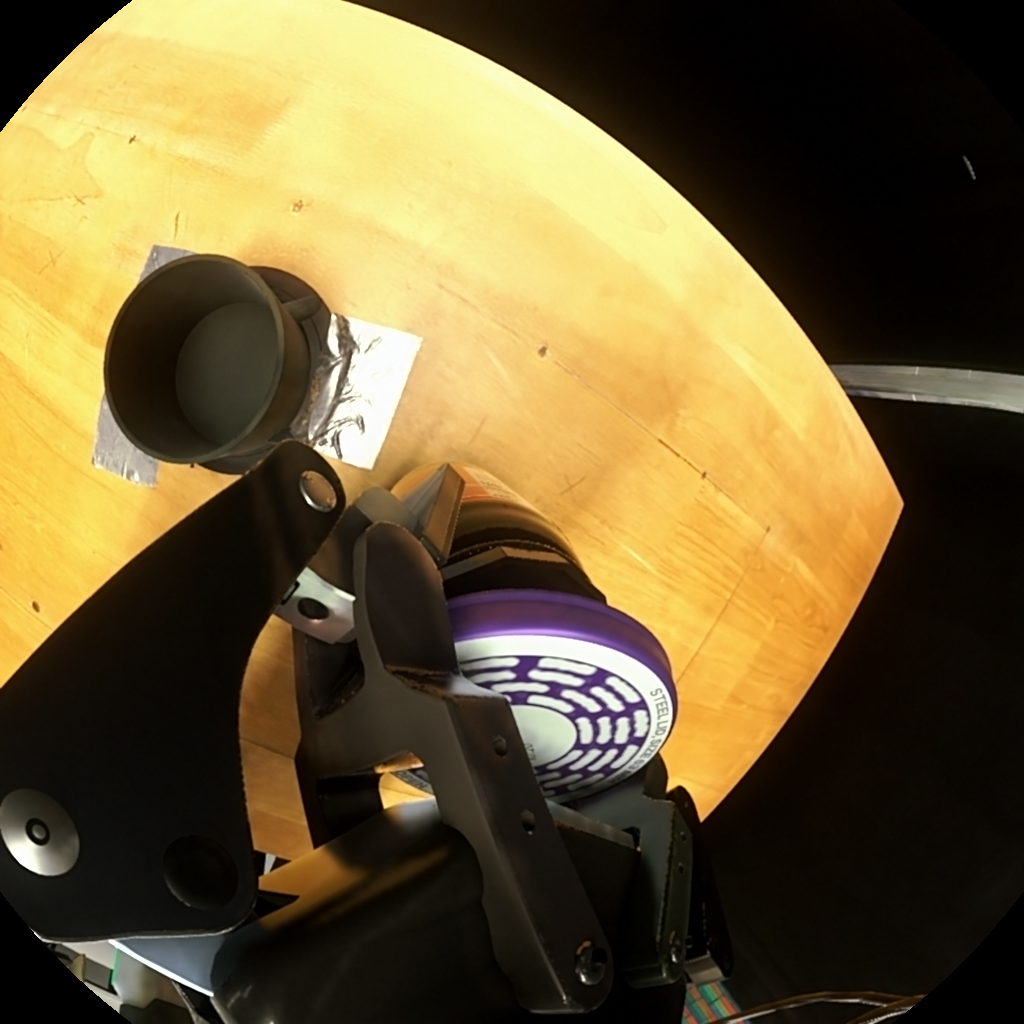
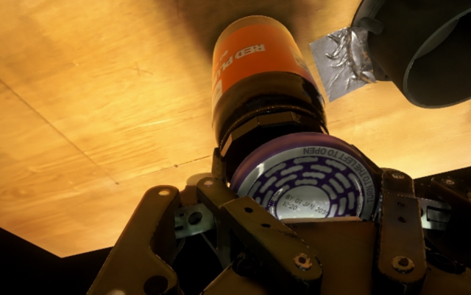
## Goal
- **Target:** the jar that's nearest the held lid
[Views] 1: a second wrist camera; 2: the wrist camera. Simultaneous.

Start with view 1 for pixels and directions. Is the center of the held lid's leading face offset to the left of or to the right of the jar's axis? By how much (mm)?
Left, 3.7 mm
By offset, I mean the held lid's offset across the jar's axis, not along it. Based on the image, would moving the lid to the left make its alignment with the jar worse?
Yes
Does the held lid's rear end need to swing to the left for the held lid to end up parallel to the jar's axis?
No
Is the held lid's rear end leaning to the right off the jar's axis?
No
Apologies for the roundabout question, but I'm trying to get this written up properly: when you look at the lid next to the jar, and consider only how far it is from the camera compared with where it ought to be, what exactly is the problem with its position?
It's too close to the camera
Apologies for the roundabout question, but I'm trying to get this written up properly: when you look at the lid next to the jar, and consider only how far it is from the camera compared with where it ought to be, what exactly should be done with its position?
Move it farther from the camera
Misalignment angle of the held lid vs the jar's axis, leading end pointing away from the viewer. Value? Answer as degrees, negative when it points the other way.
-7
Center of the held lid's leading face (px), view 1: (515, 711)
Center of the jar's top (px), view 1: (510, 664)
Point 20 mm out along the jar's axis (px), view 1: (535, 711)
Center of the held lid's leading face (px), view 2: (298, 197)
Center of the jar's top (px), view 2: (277, 164)
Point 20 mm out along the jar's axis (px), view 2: (284, 195)
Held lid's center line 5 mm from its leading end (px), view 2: (301, 204)
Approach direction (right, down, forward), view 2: [-0.05, -0.70, 0.71]
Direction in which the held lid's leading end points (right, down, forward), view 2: [-0.03, -0.43, 0.90]
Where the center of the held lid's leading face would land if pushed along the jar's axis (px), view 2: (289, 162)
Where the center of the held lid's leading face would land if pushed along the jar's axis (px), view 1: (490, 655)
